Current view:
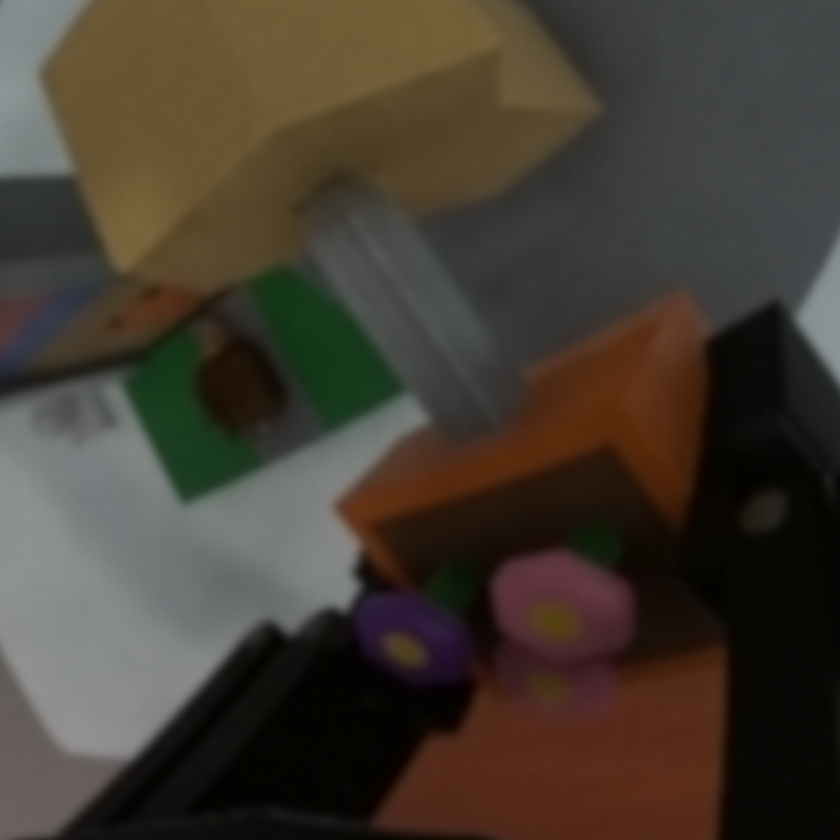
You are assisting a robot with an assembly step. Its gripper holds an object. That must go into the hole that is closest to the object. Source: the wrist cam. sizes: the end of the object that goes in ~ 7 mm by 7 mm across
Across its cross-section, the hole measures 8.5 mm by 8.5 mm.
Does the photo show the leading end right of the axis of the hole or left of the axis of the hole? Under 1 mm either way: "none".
none
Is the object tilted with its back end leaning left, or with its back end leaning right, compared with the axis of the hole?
Right
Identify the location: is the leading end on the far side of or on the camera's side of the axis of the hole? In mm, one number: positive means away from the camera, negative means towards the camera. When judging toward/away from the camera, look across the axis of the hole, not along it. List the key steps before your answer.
Leading end at [326, 186], hole at [334, 190]
Gap along the axis ≈ 1.7 mm
Pushed straight in, it lands at [317, 171]
Its miss has a component of 24.2 px towards the camera
Scale that way ≈ 2.77 px/mm
Offset = 24.2 / 2.77 = 8.7 mm
=> -8.7
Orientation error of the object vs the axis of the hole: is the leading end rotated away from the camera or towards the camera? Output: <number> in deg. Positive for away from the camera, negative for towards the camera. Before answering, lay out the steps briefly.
If it were straight, the object would be seen about 74° from end-on
It's seen about 85° from end-on
Its back end leans 85 - 74 = 11° away from the camera, so its leading end points towards the camera
=> -11
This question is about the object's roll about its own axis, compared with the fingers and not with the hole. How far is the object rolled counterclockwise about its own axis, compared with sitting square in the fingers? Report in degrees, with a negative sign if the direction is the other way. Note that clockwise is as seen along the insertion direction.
2
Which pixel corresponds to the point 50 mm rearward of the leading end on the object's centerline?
[608, 573]
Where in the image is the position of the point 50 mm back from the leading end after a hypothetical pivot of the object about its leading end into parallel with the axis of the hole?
[606, 623]
